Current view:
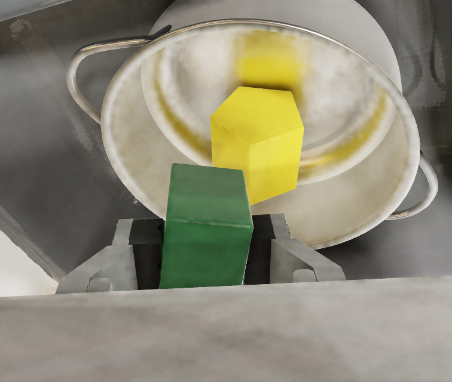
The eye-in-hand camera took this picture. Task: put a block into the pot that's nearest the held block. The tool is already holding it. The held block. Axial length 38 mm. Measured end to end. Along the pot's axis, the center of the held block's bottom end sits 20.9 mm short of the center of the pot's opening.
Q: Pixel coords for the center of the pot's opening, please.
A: [254, 163]
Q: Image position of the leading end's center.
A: [202, 209]
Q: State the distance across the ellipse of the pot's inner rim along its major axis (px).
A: 303 px
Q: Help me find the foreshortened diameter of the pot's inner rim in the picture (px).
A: 215 px
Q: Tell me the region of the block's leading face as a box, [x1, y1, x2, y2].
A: [163, 161, 244, 252]
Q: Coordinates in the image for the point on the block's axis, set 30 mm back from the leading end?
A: [202, 257]
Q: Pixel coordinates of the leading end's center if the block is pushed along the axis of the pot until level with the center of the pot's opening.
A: [212, 169]
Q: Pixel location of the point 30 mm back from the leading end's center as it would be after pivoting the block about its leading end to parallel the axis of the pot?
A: [183, 278]
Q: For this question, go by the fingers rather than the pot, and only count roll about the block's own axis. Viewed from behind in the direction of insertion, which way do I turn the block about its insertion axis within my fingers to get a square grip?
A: Anticlockwise
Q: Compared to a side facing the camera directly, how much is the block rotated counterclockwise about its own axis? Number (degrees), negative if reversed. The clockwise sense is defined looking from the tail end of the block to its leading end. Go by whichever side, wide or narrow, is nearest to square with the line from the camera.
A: -8
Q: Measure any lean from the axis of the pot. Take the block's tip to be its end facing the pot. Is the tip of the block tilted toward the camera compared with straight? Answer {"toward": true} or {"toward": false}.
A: {"toward": false}
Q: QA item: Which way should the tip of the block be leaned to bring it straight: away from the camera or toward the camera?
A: The tip should be leaned 22° toward the camera.
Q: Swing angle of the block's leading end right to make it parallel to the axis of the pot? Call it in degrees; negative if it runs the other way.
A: 9
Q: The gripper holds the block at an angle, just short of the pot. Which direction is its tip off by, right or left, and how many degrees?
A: Left, 9 degrees
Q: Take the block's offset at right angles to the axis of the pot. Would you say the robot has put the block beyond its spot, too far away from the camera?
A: Yes
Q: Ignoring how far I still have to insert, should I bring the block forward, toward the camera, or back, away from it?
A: I should bring it forward.
